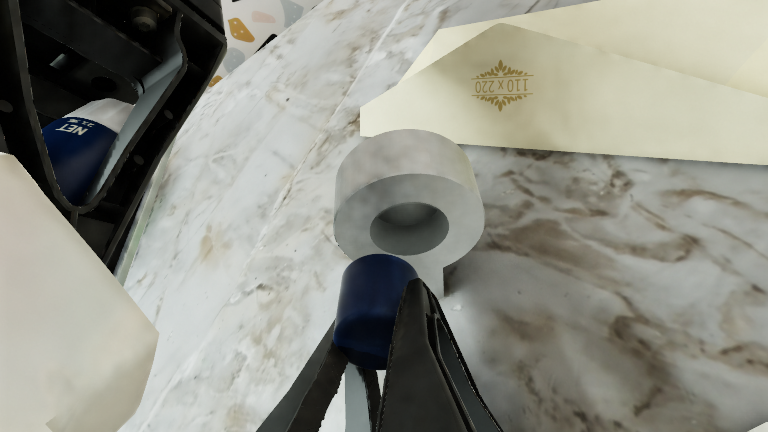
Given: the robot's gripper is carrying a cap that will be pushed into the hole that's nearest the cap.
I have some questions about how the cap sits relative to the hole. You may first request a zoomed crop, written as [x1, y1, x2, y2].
[240, 130, 500, 390]
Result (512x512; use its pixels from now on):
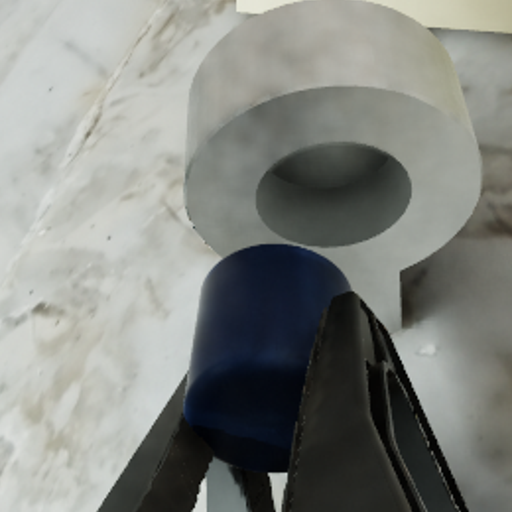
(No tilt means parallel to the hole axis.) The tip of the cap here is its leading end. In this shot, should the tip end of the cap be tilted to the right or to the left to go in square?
It should be tilted to the left.
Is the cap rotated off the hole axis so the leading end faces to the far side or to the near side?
far side
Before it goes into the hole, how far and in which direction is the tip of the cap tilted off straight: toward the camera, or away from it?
11° away from the camera
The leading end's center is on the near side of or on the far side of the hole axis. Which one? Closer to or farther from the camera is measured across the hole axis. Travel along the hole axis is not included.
far side
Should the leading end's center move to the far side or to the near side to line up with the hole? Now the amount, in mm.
7.7 mm to the near side
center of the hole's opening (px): (333, 198)
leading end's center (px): (276, 301)
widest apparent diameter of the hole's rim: 157 px
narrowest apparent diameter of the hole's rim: 104 px
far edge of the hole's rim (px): (335, 247)
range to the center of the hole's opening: 14.9 cm
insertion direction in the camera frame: [-0.04, -0.72, 0.70]
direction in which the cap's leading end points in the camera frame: [0.03, -0.57, 0.82]
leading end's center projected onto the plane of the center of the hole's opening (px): (273, 231)
